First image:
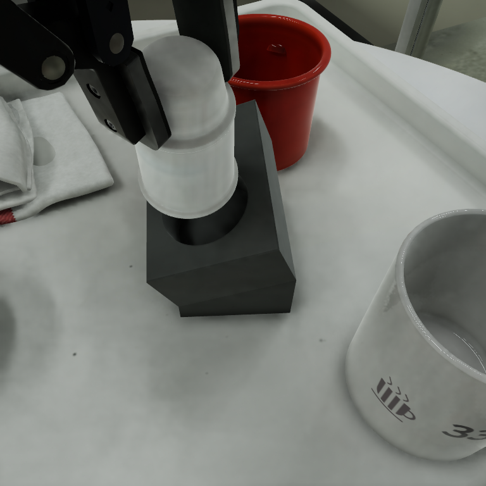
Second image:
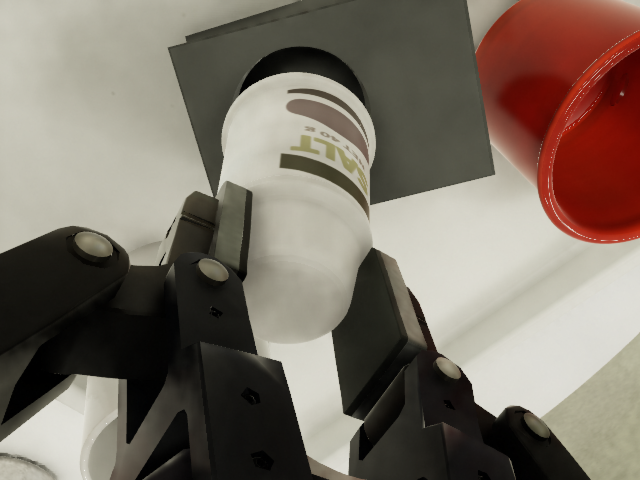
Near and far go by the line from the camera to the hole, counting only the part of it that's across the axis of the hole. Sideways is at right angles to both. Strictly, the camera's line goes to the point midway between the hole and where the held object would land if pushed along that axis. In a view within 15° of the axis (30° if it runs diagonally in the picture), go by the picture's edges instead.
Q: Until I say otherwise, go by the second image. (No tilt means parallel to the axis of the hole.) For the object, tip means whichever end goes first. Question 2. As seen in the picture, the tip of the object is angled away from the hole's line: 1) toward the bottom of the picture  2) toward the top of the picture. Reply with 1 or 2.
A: 2

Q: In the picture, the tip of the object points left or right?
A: right

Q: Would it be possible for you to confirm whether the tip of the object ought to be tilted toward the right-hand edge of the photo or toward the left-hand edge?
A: It ought to be tilted toward the left-hand edge.

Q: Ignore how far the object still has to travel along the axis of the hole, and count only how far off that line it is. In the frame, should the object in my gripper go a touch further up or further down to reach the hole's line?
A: up
